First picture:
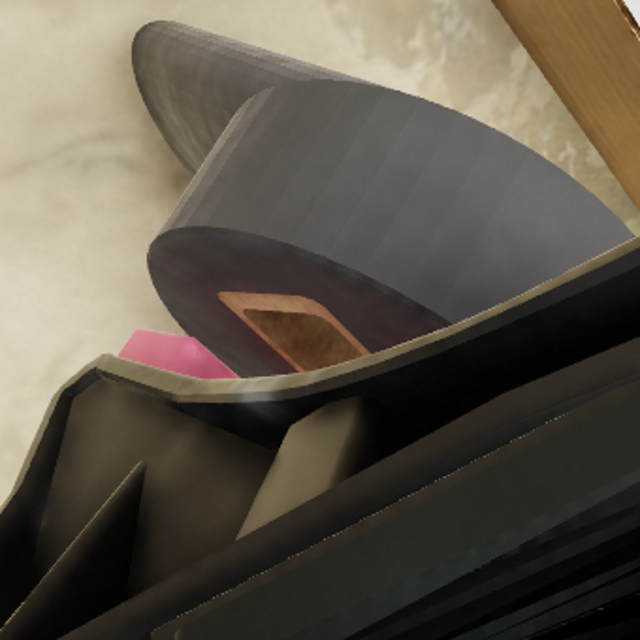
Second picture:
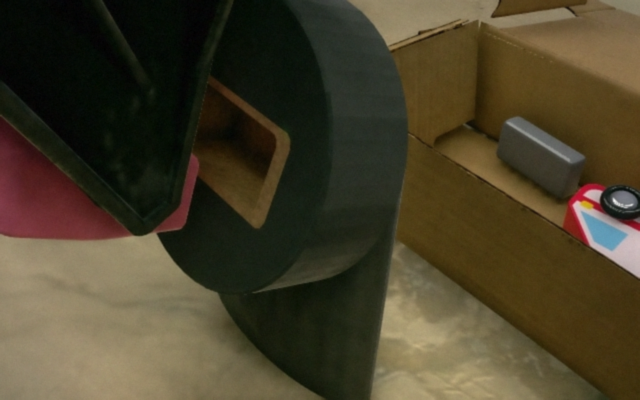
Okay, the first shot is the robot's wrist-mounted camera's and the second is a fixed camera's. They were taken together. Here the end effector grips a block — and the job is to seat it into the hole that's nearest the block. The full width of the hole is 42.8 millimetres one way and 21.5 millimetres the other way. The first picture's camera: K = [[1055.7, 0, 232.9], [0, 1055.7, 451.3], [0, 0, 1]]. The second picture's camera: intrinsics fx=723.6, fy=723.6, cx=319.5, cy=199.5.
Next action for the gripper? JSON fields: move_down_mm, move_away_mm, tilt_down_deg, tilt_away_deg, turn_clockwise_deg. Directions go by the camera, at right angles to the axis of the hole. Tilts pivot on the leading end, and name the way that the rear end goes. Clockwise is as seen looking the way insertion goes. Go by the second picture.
{"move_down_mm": -5.2, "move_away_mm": -13.5, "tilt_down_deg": -2, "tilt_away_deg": -2, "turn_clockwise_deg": 2}
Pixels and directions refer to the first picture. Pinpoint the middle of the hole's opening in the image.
(358, 388)
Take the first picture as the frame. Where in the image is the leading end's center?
(249, 403)
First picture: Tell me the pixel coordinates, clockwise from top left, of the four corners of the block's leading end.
(133, 323), (195, 333), (362, 481), (293, 459)
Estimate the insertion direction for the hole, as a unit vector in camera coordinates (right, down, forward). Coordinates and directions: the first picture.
[0.51, -0.84, 0.20]
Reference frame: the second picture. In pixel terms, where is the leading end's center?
(152, 157)
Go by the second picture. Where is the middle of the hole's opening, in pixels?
(216, 137)
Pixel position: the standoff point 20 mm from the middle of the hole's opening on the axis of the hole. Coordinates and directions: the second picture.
(149, 136)
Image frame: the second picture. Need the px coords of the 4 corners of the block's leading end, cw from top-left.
(121, 90), (203, 158), (186, 231), (109, 156)
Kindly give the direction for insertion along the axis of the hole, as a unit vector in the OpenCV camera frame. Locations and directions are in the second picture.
[0.70, -0.06, 0.71]
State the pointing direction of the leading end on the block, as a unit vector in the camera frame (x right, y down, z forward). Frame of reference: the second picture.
[0.72, -0.09, 0.68]
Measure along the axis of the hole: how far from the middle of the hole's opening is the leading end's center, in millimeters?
10.7 mm
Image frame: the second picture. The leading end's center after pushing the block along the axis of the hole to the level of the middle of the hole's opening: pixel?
(186, 157)
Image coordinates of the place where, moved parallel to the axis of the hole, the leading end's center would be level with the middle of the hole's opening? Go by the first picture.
(282, 350)
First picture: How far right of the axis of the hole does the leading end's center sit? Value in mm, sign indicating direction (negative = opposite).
-14.1
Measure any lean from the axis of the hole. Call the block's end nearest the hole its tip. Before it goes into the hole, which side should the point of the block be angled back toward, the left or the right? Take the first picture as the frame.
It should be angled back toward the left.
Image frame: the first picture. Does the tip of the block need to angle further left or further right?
Further left
